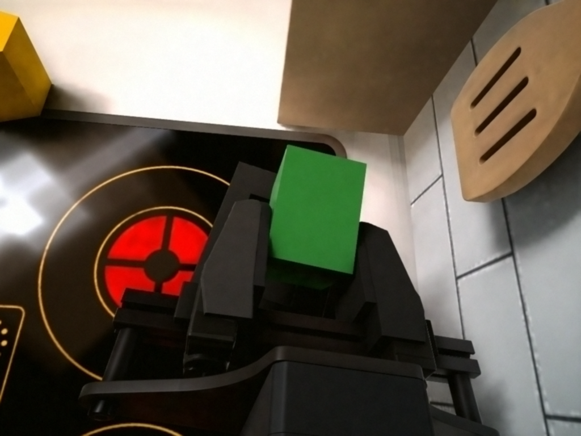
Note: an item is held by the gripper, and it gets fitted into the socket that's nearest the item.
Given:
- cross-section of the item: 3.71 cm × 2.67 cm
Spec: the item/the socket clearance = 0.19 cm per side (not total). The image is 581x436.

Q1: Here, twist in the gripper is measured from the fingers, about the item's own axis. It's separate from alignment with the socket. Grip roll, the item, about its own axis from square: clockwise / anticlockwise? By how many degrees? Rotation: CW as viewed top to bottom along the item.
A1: 3° clockwise
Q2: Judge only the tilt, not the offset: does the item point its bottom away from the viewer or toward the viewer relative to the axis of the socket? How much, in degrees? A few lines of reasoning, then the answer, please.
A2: Bottom at (296, 237)
30 mm back along its center line: (312, 215)
If it were straight, that would be at (308, 207)
The difference has a component of 6.1 px toward the viewer
At about 2.74 px/mm, that's 6.1 / 2.74 = 2.2 mm
Its top leans asin(2.2 / 30) = 4° that way, so its bottom points away from the viewer
Answer: 4° away
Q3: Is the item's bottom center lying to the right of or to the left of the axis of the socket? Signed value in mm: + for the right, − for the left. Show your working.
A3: Bottom at (296, 237), socket at (270, 247)
Gap along the axis ≈ 5.1 mm
Pushed straight in, it lands at (294, 241)
Its miss has a component of 21.5 px to the right
Scale that way ≈ 2.45 px/mm
Offset = 21.5 / 2.45 = 8.8 mm
Answer: +8.8
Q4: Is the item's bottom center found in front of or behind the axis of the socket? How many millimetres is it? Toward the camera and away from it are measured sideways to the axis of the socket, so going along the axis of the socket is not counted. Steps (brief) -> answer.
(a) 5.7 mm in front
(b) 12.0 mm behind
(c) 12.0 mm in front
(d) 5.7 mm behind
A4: Bottom at (296, 237), socket at (270, 247)
Gap along the axis ≈ 5.1 mm
Pushed straight in, it lands at (294, 241)
Its miss has a component of 13.2 px away from the viewer
Scale that way ≈ 2.31 px/mm
Offset = 13.2 / 2.31 = 5.7 mm
Answer: d
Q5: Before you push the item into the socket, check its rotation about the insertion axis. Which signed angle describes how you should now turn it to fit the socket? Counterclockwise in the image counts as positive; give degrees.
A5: -7°
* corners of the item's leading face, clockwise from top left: (272, 188), (334, 202), (321, 290), (254, 276)
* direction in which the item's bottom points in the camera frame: [-0.17, 0.29, 0.94]
